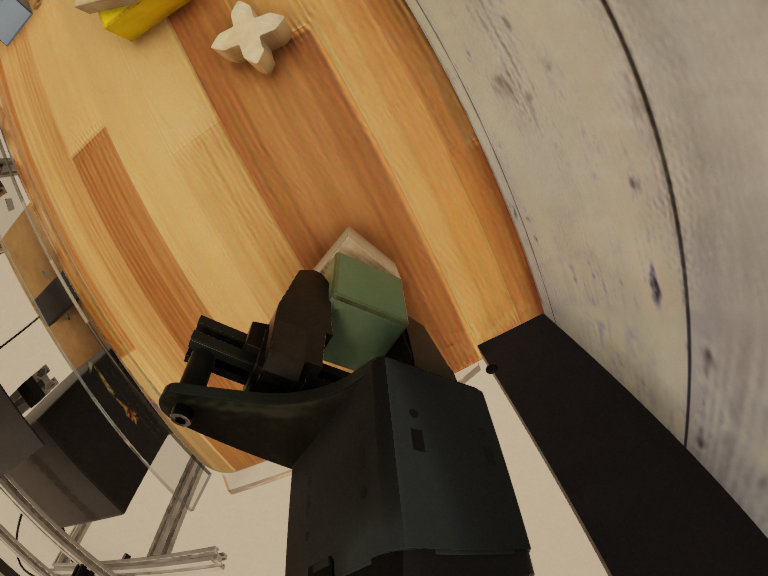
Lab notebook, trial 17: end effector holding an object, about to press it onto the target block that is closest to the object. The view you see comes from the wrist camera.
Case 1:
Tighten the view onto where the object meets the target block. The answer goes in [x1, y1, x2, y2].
[260, 200, 430, 370]
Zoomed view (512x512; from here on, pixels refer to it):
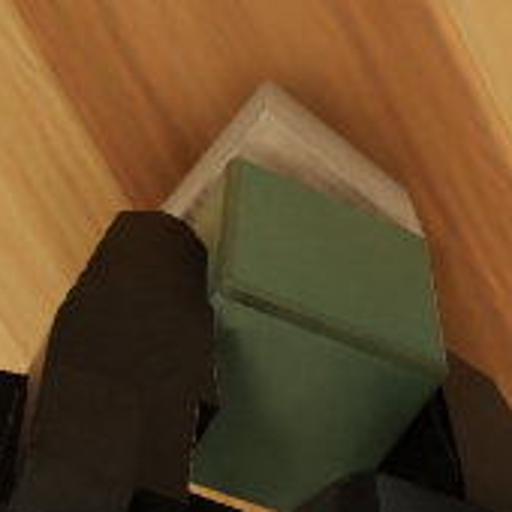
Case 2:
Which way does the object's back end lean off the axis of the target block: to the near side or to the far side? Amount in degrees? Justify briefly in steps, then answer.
If it were straight, the object would be seen about 19° from end-on
It's seen about 35° from end-on
Its back end leans 35 - 19 = 16° to the far side, so its leading end points to the near side
Final answer: far side, 16°
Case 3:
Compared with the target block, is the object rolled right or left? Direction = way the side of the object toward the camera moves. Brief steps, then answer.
Across its leading end, its midline runs from (184, 237) to (375, 315)
Matched to the target block, that would run from (196, 220) to (361, 330)
So it's rolled about 13° left
Final answer: left
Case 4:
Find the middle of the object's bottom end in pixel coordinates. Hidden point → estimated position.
(281, 277)
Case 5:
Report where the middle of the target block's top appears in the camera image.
(281, 255)
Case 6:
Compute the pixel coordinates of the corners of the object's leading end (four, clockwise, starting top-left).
(231, 149), (429, 234), (326, 388), (142, 318)
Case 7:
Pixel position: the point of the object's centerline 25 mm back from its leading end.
(281, 399)
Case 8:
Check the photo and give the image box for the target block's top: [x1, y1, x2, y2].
[134, 109, 429, 390]
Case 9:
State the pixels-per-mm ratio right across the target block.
7.0
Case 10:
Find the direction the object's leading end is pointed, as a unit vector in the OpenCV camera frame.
[-0.06, -0.57, 0.82]
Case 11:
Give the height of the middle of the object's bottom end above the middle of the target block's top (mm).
8.5 mm
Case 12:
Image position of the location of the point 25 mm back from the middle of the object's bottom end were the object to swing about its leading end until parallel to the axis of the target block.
(281, 348)
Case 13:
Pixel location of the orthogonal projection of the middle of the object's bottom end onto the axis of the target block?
(281, 274)
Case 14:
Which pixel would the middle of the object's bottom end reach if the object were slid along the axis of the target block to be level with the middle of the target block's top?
(282, 258)
